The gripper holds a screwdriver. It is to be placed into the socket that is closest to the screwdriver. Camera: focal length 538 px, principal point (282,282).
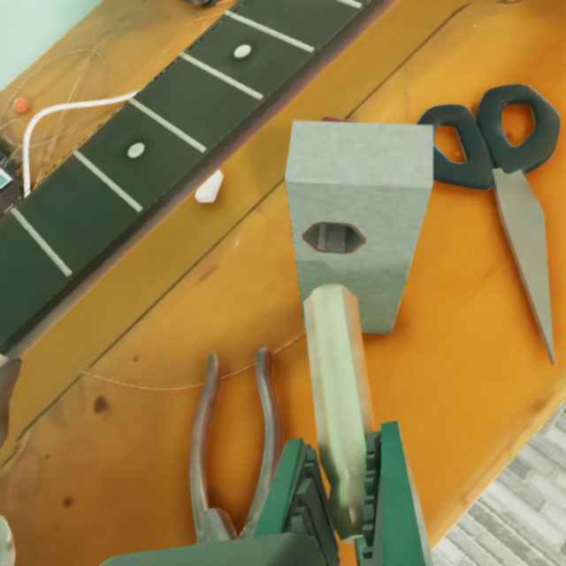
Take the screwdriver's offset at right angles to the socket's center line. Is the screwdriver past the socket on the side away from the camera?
No

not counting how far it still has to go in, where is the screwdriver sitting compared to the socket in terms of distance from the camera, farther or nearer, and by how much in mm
nearer, 1.7 mm

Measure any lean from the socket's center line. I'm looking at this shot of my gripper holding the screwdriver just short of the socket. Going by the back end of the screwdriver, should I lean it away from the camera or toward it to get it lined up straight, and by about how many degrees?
Away from the camera, 12°

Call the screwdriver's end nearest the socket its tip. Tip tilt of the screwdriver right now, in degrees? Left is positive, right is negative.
+10°

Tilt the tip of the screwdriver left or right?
Right

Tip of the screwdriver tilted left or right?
Left
